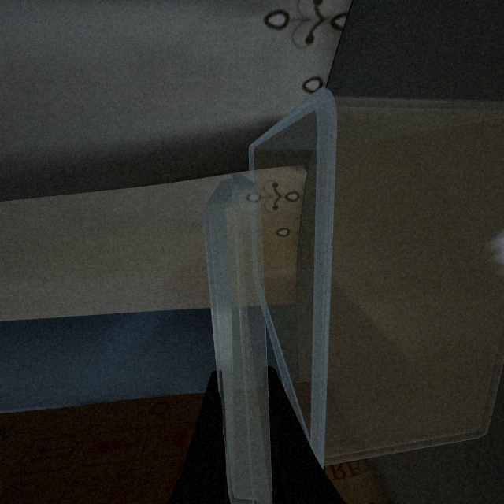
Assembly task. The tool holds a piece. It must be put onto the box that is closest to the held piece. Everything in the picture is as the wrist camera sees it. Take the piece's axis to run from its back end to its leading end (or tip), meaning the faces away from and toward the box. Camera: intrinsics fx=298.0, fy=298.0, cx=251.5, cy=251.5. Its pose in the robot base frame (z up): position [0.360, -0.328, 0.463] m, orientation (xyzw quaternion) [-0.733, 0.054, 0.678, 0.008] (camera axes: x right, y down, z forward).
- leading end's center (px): [248, 278]
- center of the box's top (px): [266, 241]
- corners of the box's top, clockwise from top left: [248, 145], [321, 83], [311, 485], [253, 277]
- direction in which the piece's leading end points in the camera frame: [1.00, -0.07, 0.05]

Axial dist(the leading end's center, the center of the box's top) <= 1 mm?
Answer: no
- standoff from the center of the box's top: 9.3 mm
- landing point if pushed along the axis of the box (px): [265, 277]

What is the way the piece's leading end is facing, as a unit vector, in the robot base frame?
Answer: [0.03, 0.00, -1.00]

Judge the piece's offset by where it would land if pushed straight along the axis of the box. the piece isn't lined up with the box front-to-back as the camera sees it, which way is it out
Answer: back, away from the camera

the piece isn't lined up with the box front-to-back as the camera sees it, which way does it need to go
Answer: forward, toward the camera

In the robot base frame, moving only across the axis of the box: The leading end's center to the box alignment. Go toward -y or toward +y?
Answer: +y

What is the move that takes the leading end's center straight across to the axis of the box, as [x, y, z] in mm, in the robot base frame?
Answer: [14.0, 18.3, 0.0]

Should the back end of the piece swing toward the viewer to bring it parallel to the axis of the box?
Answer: yes
